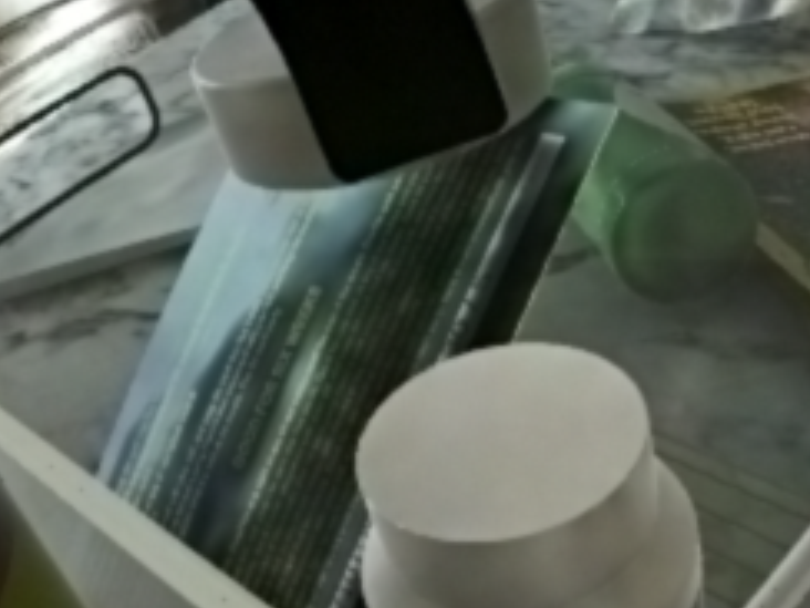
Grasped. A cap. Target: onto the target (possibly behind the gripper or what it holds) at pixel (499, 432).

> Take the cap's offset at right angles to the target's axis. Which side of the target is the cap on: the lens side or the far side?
the far side
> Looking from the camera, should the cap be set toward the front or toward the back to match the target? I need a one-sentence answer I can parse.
It should be set toward the front.
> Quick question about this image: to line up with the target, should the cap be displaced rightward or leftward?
It should be displaced rightward.
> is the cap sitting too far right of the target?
no
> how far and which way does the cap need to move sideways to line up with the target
2.6 mm right
